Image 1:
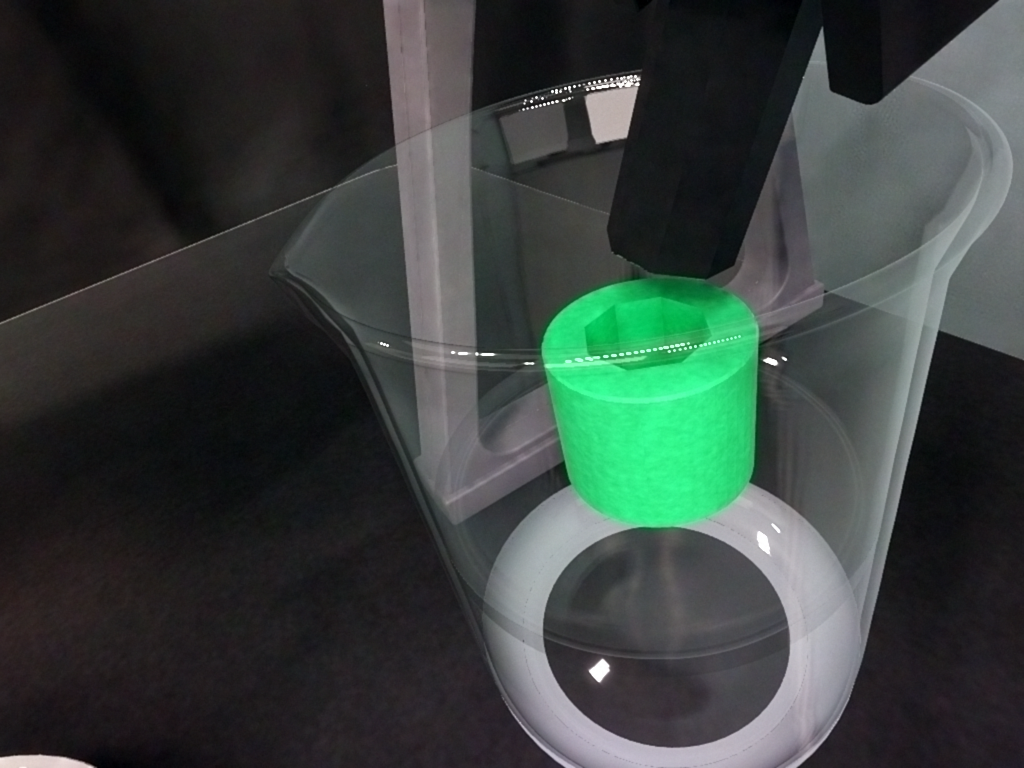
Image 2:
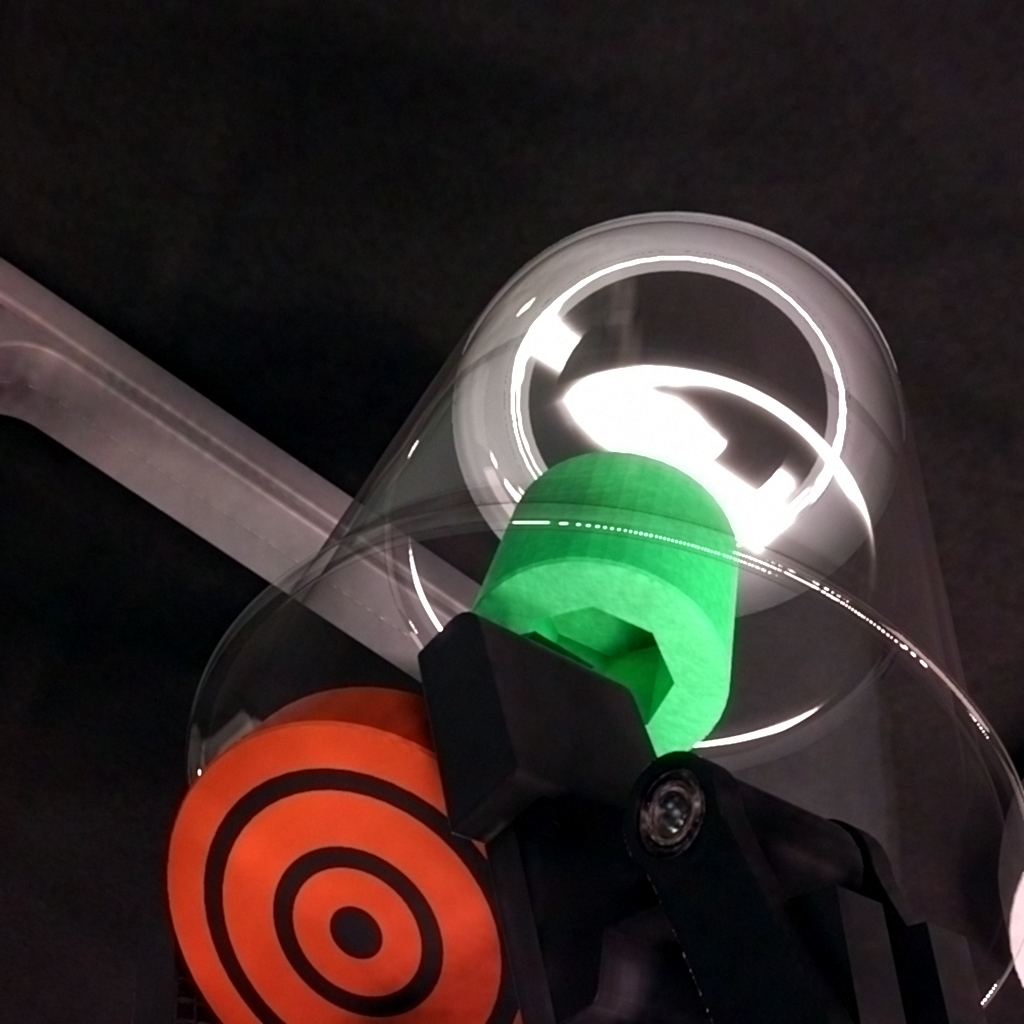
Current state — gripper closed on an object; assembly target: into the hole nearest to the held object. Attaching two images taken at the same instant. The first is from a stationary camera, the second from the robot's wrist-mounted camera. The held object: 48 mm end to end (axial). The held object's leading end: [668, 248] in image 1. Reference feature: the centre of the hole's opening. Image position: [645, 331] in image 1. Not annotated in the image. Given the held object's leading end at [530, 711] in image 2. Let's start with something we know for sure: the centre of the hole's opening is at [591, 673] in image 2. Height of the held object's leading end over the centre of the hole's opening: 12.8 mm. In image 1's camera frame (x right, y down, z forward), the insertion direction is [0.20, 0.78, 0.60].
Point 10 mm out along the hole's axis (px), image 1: [640, 280]
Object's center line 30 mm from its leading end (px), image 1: [726, 48]
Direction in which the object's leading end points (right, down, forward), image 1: [-0.12, 0.78, 0.62]
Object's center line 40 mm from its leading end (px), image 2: [395, 882]
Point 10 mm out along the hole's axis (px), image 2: [579, 722]
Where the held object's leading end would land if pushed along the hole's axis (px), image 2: [549, 648]
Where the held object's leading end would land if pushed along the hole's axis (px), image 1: [672, 313]

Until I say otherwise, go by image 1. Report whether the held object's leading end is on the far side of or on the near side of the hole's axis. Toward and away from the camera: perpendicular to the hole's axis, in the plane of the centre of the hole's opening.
Far side

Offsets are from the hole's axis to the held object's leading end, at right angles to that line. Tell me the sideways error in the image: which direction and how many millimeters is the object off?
Right, 4.8 mm

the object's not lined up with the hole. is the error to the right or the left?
to the right

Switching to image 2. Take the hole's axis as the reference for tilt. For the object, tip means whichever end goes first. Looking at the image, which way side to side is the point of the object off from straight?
Right

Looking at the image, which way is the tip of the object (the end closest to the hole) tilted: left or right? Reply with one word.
right
